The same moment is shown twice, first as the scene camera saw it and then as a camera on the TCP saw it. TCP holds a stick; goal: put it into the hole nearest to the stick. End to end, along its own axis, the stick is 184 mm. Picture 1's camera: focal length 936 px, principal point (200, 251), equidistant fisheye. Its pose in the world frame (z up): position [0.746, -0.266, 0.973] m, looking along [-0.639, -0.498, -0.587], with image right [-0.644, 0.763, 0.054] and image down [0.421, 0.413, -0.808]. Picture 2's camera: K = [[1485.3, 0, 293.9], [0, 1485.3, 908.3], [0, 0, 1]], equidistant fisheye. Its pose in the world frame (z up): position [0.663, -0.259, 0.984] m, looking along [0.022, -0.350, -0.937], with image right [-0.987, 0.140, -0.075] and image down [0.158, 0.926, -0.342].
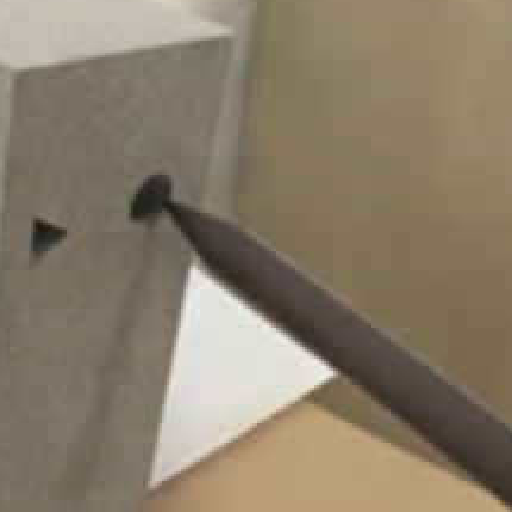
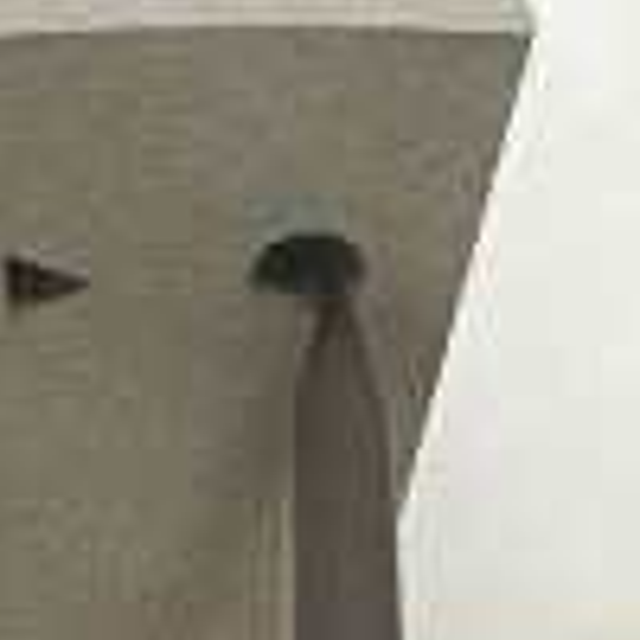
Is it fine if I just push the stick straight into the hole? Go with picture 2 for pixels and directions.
Not yet. Swing the stick's tail end 8 degrees to the right and 3 degrees toward the viewer, pivoting on its leading end. Move the stick 2.3 mm to the left and 0.7 mm toward the viewer. Then push it straight in.
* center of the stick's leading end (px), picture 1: (162, 200)
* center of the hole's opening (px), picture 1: (151, 202)
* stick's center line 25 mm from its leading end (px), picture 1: (275, 286)
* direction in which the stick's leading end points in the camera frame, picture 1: [-0.66, -0.52, 0.55]
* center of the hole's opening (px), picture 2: (306, 275)
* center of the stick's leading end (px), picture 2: (335, 277)
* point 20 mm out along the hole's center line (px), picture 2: (345, 459)
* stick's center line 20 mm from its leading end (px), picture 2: (340, 473)
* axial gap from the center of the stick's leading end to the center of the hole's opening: 0.2 mm
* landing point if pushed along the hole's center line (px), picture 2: (335, 275)
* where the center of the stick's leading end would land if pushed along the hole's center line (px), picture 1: (161, 199)
